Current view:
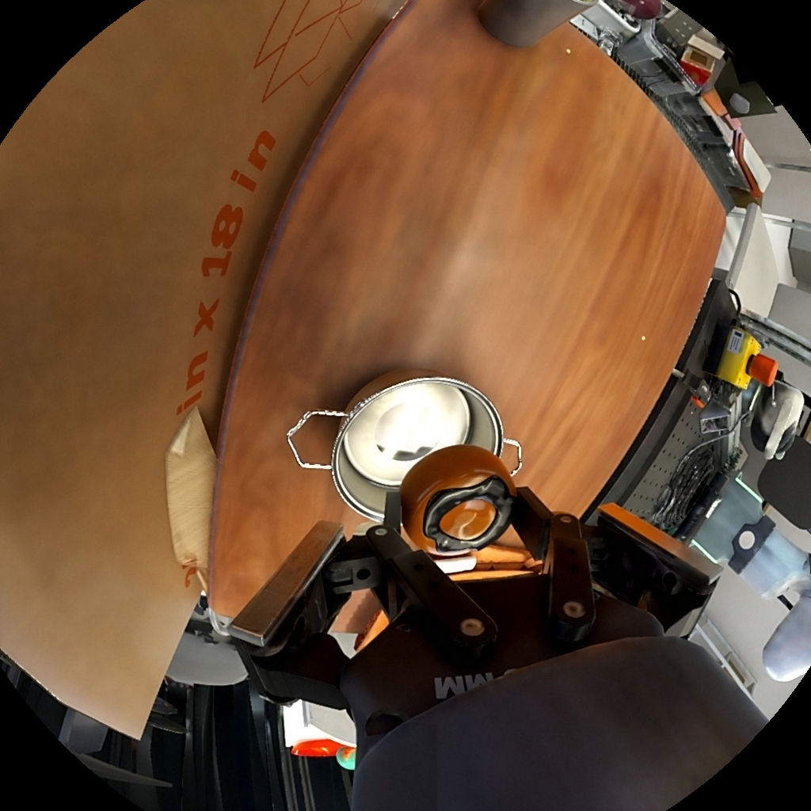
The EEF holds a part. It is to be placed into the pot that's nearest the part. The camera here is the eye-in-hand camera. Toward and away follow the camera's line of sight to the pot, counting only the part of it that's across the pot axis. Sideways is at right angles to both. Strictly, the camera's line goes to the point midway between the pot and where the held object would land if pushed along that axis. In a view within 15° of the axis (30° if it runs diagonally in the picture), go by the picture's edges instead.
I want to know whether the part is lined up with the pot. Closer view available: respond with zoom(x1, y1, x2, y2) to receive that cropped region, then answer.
zoom(280, 310, 590, 620)
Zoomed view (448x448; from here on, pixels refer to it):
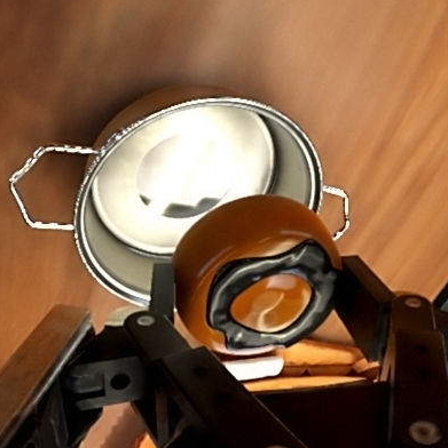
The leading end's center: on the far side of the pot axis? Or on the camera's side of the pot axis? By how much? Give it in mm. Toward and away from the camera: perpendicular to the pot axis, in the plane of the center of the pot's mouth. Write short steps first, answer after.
Leading end at (247, 258), pot at (205, 219)
Gap along the axis ≈ 15.7 mm
Pushed straight in, it lands at (234, 233)
Its miss has a component of 24.7 px away from the camera
Scale that way ≈ 1.94 px/mm
Offset = 24.7 / 1.94 = 12.7 mm
Final answer: 12.7 mm to the far side
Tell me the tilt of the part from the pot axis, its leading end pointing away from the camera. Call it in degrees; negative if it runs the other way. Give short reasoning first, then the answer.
Leading end at (247, 258)
20 mm back along its center line: (264, 294)
If it were straight, that would be at (266, 295)
The difference has a component of 2.1 px towards the camera
At about 1.83 px/mm, that's 2.1 / 1.83 = 1.1 mm
Its back end leans asin(1.1 / 20) = 3° that way, so its leading end points away from the camera
Final answer: 3
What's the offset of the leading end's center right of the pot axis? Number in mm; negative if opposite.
7.7
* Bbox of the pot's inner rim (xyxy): [77, 101, 319, 307]
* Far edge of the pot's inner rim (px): (242, 293)
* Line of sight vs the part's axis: 43°
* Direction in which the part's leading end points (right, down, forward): [-0.18, -0.40, 0.90]
